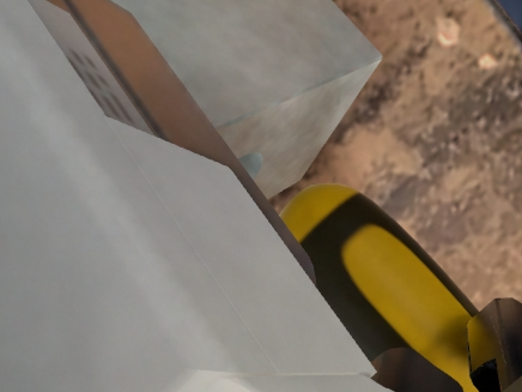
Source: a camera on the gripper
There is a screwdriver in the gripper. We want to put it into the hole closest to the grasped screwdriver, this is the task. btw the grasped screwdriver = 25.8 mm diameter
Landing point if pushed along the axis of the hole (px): (242, 144)
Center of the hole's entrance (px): (220, 194)
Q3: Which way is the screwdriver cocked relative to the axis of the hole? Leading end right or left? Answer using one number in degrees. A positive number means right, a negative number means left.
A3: 0.5
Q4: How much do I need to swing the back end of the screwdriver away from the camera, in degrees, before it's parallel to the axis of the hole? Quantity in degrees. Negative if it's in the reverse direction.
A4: -0.8
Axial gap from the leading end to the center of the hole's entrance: 15.2 mm
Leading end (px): (293, 197)
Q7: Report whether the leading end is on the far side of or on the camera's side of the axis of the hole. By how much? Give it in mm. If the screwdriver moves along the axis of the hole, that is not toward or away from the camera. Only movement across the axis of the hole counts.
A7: Camera's side, 14.9 mm
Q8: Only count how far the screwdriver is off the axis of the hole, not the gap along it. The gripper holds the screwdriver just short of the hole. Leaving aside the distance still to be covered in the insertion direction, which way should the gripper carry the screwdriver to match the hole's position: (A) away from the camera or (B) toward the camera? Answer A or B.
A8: A
